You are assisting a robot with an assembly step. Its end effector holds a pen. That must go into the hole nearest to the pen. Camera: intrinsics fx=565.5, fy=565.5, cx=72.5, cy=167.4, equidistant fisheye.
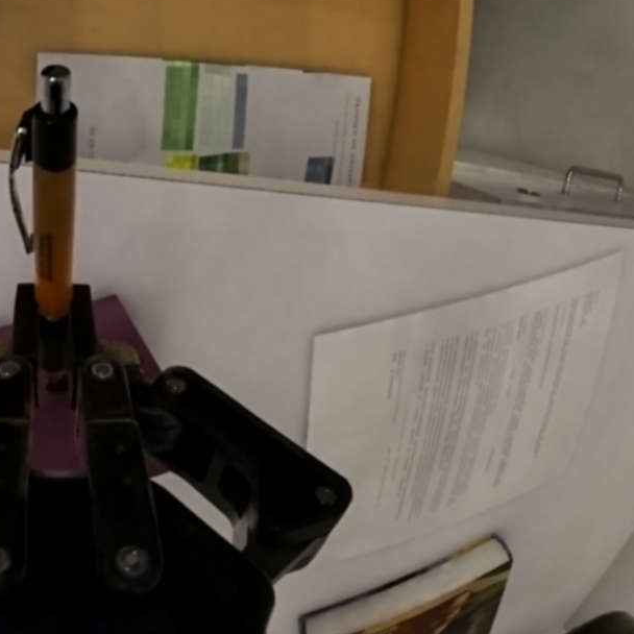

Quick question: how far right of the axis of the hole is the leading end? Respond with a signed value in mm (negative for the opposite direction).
-3
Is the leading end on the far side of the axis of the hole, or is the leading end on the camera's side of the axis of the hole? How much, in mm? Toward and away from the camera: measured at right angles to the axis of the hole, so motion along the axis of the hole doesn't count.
2 mm to the camera's side
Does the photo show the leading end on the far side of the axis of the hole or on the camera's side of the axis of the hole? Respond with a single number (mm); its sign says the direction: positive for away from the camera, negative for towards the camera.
-2
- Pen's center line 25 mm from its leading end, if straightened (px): (35, 325)
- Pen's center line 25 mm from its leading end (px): (53, 348)
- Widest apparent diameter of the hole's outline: 35 px
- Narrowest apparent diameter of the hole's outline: 18 px
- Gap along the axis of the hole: 4 mm
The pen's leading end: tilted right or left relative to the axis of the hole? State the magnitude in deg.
8° left
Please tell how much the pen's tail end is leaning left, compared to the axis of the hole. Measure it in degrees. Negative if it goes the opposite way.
-8
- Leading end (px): (53, 379)
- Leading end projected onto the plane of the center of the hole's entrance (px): (56, 388)
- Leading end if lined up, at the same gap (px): (59, 375)
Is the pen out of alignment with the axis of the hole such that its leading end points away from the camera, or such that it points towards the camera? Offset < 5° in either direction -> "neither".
Away
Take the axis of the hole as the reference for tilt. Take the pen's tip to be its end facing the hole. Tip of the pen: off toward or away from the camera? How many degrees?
Away, 34°
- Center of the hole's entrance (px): (62, 383)
